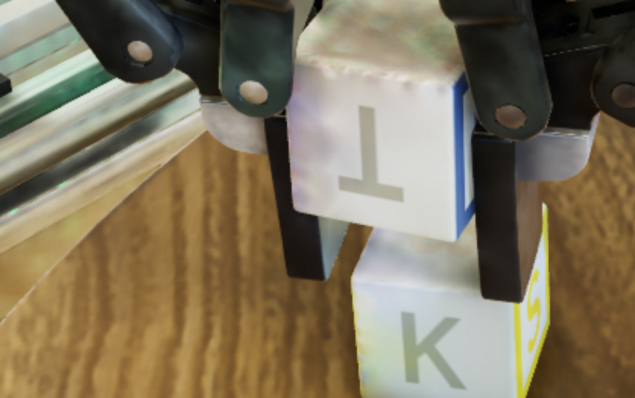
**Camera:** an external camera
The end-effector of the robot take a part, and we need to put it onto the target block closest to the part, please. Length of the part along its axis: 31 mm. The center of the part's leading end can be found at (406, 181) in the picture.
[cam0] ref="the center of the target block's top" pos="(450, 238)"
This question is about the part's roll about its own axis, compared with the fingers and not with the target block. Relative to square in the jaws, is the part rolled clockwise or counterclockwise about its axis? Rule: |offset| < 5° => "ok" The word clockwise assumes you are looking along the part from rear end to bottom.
Clockwise

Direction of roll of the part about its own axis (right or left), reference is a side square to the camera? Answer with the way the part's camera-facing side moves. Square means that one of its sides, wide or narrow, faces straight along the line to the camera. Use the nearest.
Left

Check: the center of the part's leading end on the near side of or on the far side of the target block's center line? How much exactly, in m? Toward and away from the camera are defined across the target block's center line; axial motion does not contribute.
0.0090 m to the near side

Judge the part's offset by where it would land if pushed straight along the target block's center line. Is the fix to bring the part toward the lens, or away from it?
Away from the lens, 9.0 mm.

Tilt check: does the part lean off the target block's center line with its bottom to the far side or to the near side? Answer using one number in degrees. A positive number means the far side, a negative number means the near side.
0

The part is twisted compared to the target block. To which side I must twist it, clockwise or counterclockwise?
Counterclockwise
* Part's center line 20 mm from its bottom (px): (401, 81)
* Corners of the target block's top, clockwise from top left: (390, 183), (548, 200), (514, 296), (348, 277)
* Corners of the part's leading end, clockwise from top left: (360, 120), (517, 150), (456, 247), (291, 213)
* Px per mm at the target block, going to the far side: 3.3
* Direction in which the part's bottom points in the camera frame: [0.04, 0.80, 0.60]
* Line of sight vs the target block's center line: 54°

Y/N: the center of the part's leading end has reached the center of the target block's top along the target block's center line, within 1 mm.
No
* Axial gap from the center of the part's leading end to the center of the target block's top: 0.0189 m
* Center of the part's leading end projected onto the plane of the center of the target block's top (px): (411, 270)
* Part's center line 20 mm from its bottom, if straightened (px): (400, 81)
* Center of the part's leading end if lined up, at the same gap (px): (446, 149)
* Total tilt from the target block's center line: 1°
